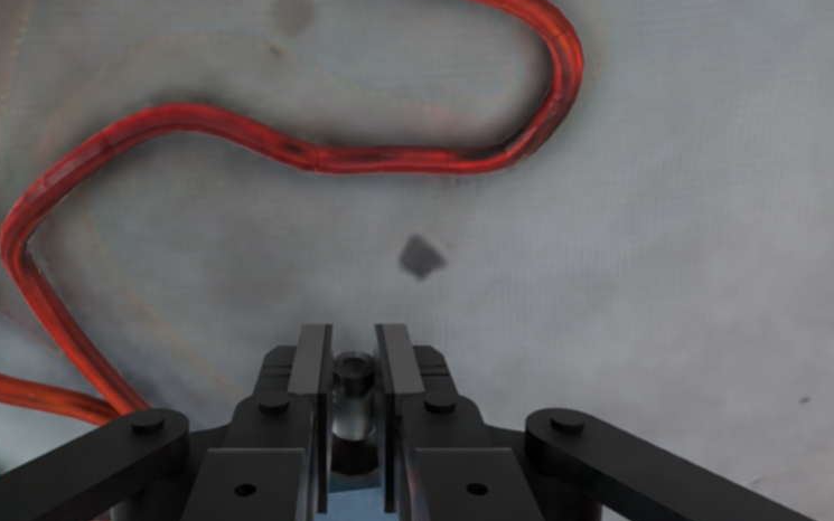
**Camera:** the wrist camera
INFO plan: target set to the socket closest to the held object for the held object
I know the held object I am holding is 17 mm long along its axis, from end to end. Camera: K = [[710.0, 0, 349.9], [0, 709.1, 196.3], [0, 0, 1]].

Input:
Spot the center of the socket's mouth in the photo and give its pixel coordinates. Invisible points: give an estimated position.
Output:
(352, 452)

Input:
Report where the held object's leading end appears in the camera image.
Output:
(353, 429)

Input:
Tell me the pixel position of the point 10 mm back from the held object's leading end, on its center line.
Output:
(353, 392)

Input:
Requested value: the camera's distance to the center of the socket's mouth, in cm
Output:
16.4 cm

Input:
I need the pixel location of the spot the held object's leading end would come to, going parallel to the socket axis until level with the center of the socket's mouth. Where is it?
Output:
(353, 435)

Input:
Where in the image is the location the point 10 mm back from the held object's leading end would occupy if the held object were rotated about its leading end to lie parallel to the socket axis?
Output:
(353, 391)

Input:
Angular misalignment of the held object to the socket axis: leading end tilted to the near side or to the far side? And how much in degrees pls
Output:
far side, 1°

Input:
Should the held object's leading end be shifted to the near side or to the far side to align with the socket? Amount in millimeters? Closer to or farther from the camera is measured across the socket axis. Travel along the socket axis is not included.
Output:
near side, 5 mm

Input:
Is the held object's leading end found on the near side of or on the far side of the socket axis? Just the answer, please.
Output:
far side

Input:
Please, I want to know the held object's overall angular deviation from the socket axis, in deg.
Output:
1°
